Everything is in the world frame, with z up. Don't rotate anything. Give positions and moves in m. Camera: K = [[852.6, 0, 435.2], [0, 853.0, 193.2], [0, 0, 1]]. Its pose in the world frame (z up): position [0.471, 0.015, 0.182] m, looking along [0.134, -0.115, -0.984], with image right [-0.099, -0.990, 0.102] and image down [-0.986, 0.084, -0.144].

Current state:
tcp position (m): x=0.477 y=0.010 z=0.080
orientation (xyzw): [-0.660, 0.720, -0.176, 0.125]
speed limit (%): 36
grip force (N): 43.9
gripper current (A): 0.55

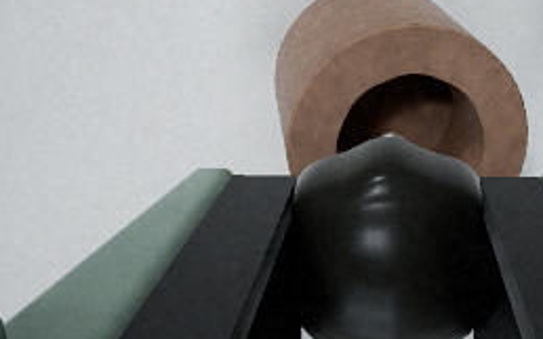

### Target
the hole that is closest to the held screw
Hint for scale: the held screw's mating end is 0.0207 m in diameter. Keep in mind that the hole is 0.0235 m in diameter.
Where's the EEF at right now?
x=0.477 y=0.010 z=0.080
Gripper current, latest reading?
0.55 A
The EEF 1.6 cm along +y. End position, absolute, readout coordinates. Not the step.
x=0.477 y=0.026 z=0.080
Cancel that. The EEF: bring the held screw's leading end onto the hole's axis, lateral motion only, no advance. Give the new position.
x=0.475 y=0.006 z=0.078
